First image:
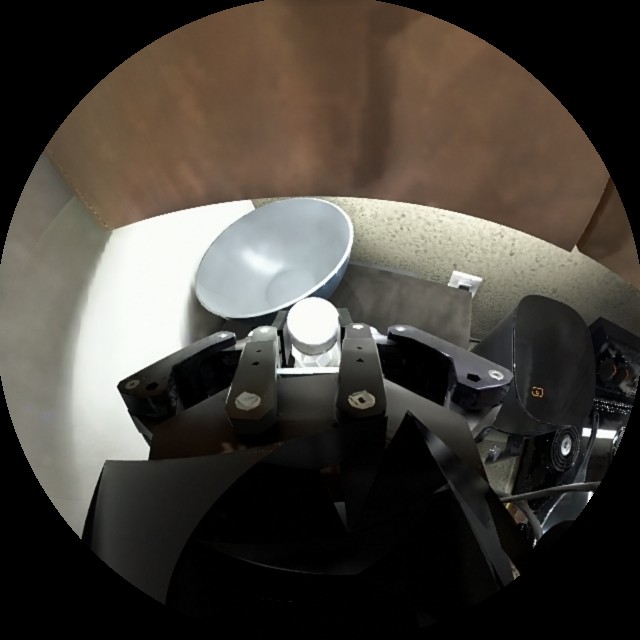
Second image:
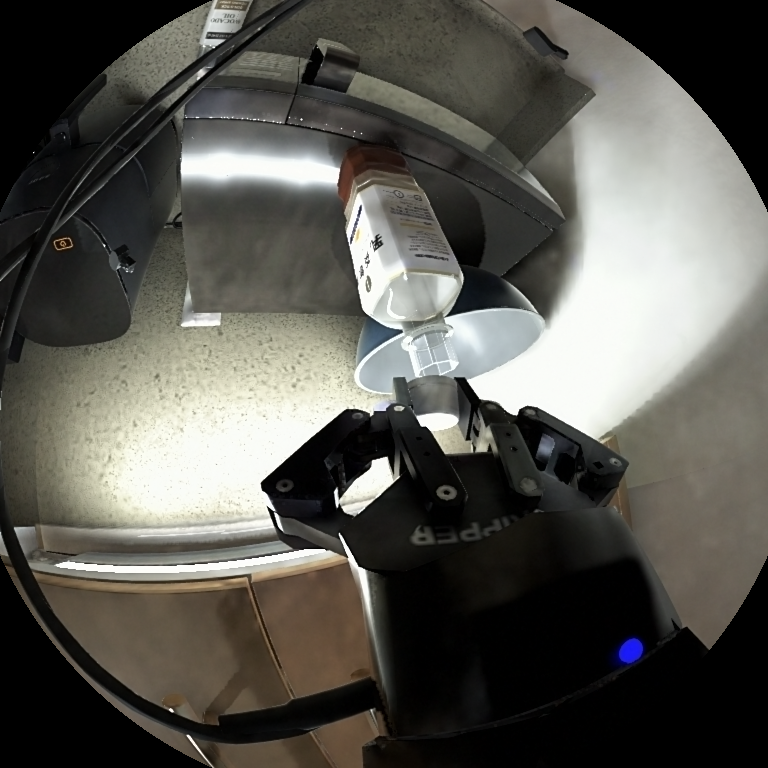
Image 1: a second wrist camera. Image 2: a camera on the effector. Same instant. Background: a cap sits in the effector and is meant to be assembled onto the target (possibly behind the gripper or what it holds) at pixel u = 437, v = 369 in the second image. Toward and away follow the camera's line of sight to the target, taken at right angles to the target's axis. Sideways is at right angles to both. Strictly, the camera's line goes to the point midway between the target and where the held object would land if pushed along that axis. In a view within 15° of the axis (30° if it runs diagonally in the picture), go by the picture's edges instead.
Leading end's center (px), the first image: (314, 332)
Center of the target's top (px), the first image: (309, 345)
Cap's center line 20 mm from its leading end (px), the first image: (312, 322)
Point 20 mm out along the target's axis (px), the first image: (300, 332)
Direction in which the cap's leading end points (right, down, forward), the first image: [0.01, 0.36, 0.93]
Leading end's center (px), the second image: (430, 387)
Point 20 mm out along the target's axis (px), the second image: (446, 402)
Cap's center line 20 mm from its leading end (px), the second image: (432, 419)
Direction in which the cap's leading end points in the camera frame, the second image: [-0.01, -0.89, 0.45]
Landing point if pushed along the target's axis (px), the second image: (426, 374)
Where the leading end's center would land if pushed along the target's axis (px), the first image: (316, 338)
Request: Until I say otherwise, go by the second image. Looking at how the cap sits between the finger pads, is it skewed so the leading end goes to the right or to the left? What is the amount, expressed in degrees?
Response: 0°
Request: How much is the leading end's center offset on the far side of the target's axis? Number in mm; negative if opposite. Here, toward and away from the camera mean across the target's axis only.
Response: 3.1
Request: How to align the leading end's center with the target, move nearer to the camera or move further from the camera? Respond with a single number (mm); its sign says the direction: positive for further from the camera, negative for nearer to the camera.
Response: -3.1
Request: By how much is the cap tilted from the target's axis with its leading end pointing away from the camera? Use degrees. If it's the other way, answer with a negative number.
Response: 12
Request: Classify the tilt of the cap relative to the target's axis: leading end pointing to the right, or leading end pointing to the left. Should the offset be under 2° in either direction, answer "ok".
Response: Right
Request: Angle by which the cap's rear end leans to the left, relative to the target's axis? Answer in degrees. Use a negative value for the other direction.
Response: 9
